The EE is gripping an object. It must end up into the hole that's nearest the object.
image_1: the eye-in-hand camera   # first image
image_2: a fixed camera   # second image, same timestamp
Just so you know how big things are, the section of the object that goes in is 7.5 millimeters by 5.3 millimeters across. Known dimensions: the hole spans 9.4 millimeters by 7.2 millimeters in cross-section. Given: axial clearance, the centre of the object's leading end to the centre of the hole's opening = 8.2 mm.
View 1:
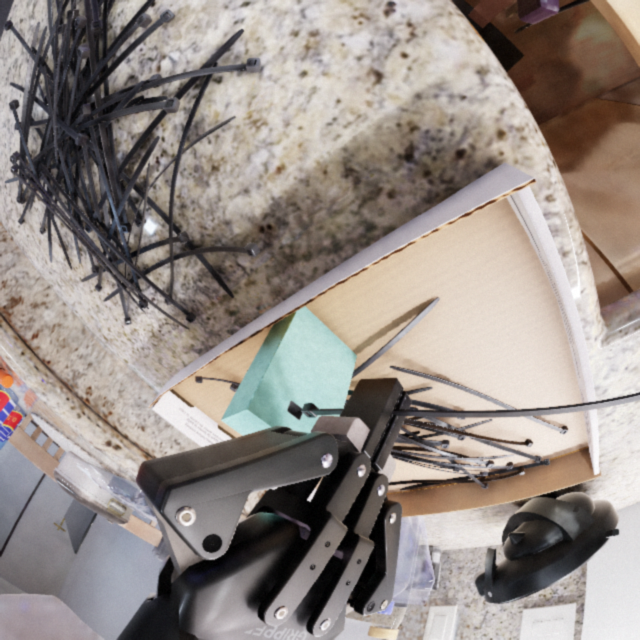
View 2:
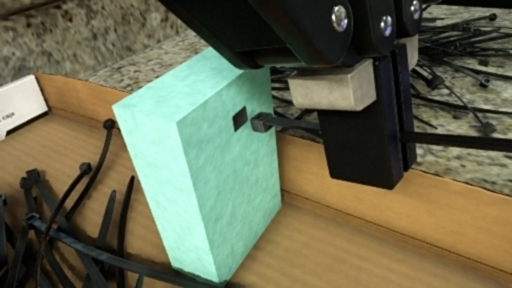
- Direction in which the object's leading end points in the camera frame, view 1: [-0.71, 0.19, 0.68]
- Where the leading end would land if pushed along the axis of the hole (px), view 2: x=237, y=116
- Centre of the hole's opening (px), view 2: x=240, y=118

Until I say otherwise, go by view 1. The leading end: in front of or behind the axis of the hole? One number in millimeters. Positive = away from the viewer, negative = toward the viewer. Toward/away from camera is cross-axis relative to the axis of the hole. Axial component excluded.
0
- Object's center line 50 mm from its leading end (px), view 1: x=383, y=410
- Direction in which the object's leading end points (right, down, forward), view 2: [-0.73, -0.14, 0.67]
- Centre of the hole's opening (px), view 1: x=295, y=410
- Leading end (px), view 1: x=305, y=410
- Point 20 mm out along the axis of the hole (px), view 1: x=319, y=401
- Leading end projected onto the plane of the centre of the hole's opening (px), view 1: x=296, y=414

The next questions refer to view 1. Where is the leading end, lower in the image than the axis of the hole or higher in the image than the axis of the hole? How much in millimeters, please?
Lower, 2 mm

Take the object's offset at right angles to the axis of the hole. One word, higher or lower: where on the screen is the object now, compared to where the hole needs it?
lower

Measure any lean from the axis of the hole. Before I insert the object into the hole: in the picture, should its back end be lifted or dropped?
Lifted

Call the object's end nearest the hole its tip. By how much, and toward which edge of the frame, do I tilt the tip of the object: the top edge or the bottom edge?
14° toward the bottom edge
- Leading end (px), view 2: x=255, y=120
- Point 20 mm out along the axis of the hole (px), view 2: x=284, y=129

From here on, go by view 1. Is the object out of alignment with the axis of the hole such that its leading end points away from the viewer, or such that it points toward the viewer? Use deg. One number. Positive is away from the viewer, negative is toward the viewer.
3

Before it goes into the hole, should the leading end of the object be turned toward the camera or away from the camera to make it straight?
toward
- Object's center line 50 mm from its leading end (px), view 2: x=378, y=137

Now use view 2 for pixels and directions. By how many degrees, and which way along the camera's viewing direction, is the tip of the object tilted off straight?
14° away from the camera

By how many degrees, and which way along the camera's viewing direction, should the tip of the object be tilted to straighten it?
14° toward the camera
